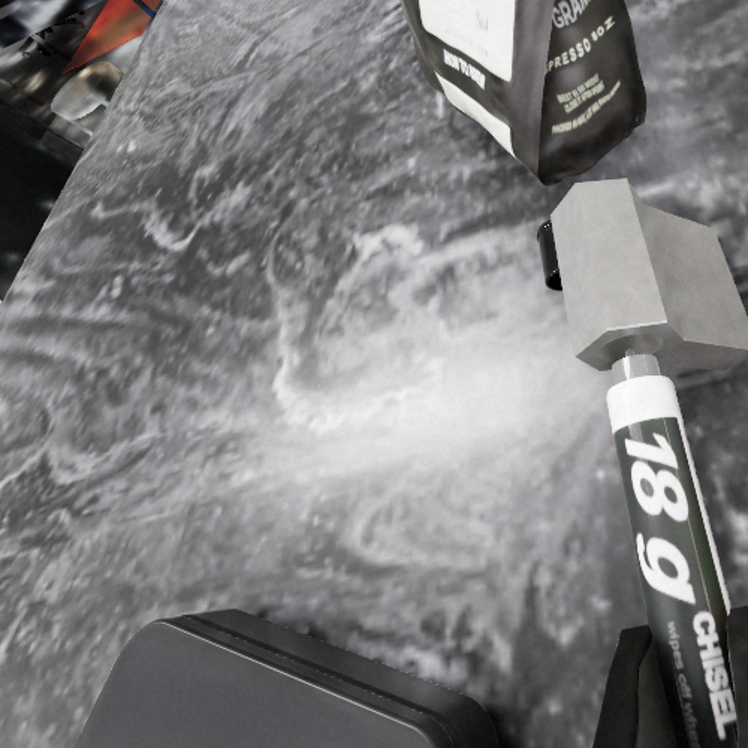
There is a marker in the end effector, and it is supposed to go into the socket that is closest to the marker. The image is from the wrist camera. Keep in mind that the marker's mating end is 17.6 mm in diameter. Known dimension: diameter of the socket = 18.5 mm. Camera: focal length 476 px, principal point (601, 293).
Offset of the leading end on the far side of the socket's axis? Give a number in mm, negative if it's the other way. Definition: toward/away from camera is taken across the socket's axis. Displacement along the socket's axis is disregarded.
-4.9

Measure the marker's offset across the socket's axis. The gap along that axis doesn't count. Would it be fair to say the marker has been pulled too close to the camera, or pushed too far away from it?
pulled

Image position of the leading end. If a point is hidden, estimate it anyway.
(630, 348)

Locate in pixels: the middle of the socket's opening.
(630, 349)

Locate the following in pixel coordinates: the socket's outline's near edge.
(627, 335)

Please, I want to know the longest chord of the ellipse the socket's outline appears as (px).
66 px

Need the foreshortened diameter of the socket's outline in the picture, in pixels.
26 px

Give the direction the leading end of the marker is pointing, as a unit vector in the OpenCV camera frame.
[-0.17, -0.85, 0.49]

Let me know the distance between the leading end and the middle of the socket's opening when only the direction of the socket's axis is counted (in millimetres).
1.9 mm

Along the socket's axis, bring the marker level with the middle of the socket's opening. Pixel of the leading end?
(629, 342)

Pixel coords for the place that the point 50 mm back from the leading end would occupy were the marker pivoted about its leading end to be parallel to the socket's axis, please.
(678, 555)
